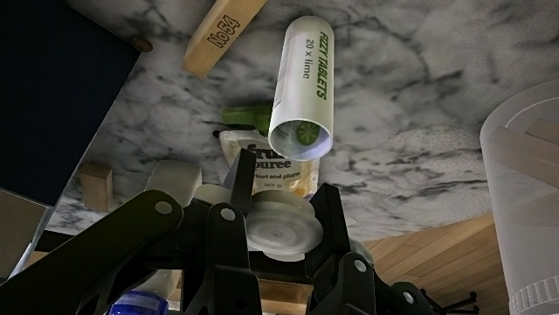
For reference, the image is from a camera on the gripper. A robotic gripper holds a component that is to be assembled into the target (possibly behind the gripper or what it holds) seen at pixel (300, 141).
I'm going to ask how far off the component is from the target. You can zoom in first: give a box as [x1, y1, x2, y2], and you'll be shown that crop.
[190, 70, 380, 260]
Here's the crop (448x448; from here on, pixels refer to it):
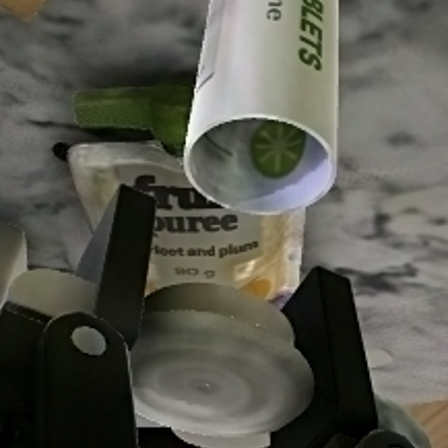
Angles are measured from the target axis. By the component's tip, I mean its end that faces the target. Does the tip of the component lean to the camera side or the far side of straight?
It leans to the far side, by 4°.
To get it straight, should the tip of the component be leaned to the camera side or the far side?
Lean it 4° to the camera side.
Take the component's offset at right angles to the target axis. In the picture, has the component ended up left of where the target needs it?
Yes
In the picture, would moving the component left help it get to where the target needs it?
No
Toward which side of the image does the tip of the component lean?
Right
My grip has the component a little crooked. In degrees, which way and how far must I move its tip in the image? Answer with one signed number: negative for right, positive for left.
3°
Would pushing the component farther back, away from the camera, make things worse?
Yes
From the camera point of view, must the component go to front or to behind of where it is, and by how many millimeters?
To front, 2 mm
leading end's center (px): [213, 331]
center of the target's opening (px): [259, 167]
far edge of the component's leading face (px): [210, 371]
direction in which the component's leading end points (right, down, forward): [0.15, -0.74, 0.65]
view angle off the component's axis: 58 degrees
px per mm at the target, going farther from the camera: 3.3
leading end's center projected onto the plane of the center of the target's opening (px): [231, 171]
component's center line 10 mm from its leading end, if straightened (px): [207, 385]
